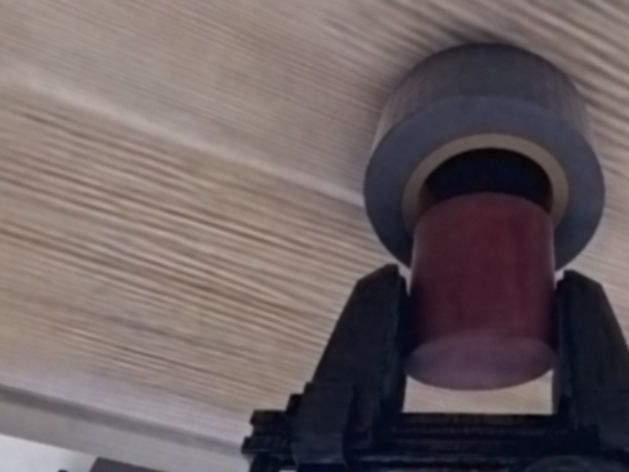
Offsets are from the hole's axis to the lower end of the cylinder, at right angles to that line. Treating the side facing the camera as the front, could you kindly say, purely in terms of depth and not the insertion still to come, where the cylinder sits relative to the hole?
Behind it
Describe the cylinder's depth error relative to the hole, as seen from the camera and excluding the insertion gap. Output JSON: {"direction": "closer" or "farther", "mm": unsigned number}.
{"direction": "farther", "mm": 4}
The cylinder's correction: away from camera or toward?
Toward the camera.
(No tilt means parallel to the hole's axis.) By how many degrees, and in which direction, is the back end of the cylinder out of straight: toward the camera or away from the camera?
17°, away from the camera
